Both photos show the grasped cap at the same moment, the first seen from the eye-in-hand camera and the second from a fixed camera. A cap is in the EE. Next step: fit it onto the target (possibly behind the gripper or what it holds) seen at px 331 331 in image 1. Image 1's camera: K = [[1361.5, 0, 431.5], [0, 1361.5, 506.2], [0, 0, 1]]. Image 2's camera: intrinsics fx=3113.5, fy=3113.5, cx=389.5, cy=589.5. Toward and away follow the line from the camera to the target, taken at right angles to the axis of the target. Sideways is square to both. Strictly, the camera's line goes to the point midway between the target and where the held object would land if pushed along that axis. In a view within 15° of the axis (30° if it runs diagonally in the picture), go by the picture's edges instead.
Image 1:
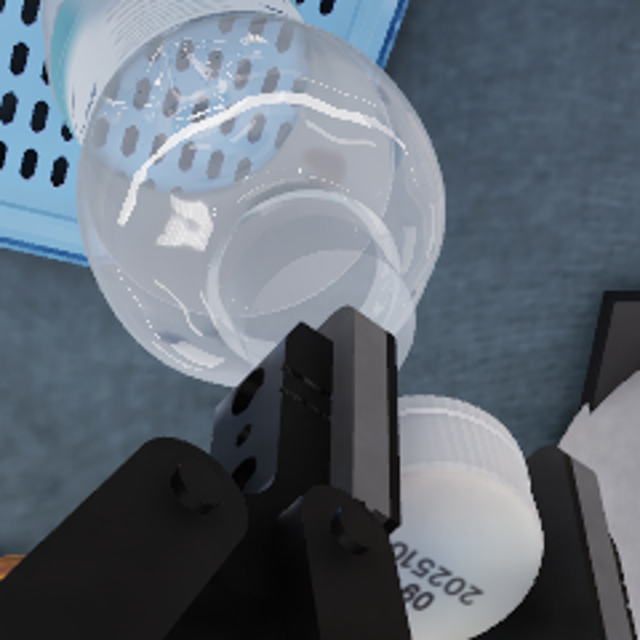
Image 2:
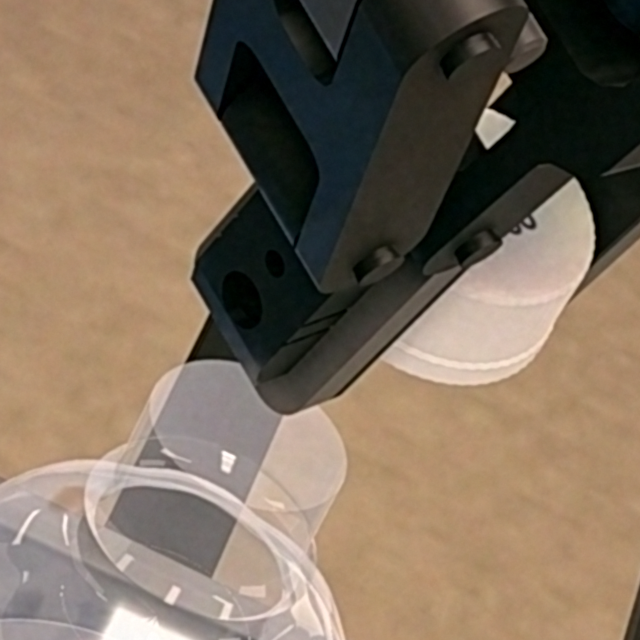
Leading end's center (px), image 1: [412, 494]
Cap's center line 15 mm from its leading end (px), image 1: [429, 565]
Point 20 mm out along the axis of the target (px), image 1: [369, 398]
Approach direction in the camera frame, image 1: [-0.30, -0.54, 0.79]
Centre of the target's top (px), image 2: [249, 434]
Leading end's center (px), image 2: [426, 277]
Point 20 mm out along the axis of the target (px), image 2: [311, 312]
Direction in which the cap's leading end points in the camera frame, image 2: [-0.39, 0.54, 0.75]
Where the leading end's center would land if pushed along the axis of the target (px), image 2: [334, 449]
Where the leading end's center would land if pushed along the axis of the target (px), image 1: [356, 392]
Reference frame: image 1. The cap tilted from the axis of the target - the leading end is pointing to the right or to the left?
Right
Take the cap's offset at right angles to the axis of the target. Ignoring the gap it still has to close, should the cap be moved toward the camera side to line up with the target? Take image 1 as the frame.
Yes
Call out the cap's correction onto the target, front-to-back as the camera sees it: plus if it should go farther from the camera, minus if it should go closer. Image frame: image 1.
-10.9 mm
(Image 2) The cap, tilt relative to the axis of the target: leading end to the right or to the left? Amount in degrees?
Left, 3°
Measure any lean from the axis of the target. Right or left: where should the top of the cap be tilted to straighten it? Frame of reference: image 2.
left
